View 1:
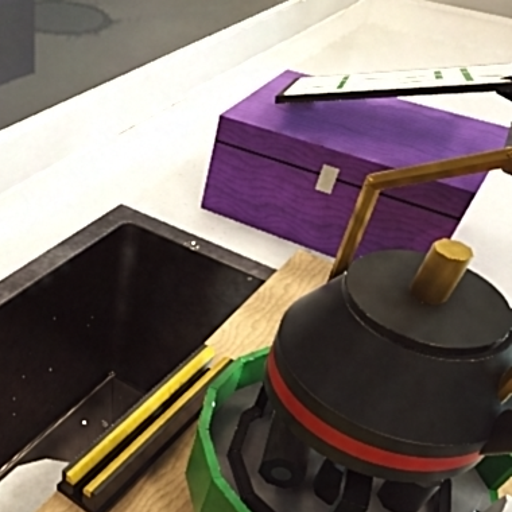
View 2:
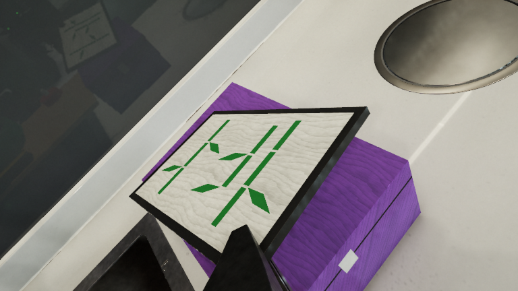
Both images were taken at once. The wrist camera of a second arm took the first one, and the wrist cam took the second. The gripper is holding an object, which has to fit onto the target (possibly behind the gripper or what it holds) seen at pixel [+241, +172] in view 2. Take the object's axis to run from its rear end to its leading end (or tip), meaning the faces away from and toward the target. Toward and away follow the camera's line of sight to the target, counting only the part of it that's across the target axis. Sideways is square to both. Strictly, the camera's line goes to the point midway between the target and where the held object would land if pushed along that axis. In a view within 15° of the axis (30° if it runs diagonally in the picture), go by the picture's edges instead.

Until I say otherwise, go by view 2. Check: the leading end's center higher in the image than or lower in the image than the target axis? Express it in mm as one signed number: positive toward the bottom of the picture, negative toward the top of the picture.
5
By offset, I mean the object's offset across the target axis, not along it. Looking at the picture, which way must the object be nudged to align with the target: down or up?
Up
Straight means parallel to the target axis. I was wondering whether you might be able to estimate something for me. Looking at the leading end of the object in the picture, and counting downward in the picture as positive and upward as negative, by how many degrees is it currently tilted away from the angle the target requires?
+7°
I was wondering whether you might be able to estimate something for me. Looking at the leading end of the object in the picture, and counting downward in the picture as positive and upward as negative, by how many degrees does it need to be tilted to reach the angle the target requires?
-7°
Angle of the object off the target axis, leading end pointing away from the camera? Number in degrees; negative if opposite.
-15
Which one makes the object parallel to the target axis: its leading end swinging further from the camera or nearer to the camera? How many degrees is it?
Further, 15°
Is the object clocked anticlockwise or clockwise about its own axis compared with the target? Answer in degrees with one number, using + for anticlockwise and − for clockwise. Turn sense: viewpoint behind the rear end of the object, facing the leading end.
12
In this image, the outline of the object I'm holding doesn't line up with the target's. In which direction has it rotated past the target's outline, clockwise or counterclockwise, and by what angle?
Counterclockwise, 12°.
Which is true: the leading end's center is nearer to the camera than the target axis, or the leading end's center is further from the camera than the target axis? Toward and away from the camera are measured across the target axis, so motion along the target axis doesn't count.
Nearer
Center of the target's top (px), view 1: [367, 121]
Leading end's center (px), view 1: [400, 86]
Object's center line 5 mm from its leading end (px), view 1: [402, 79]
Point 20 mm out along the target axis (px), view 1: [376, 97]
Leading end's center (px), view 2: [226, 166]
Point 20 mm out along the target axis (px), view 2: [229, 161]
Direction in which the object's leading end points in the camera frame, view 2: [0.52, 0.71, 0.47]
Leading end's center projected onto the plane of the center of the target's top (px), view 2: [248, 185]
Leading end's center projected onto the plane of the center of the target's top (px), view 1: [383, 128]
